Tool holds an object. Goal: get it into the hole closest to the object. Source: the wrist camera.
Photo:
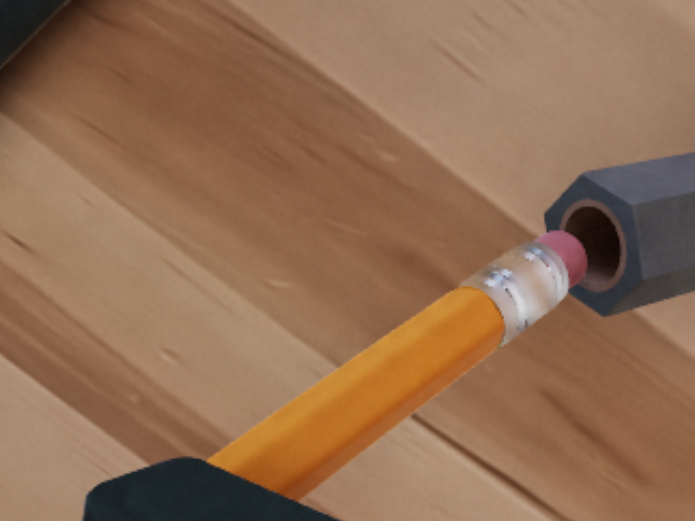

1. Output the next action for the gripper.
Swing the object's back end 13° up in the image and 10° away from the camera, pivoting on its leading end. Then slide it straight in.
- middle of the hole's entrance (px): (591, 245)
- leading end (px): (564, 255)
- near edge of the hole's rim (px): (619, 238)
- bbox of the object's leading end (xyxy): [539, 228, 590, 282]
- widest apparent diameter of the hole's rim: 79 px
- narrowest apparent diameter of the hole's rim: 55 px
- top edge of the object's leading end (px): (554, 228)
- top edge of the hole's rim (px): (582, 206)
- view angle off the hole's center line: 45°
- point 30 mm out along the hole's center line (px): (387, 296)
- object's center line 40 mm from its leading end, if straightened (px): (268, 330)
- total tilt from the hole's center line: 17°
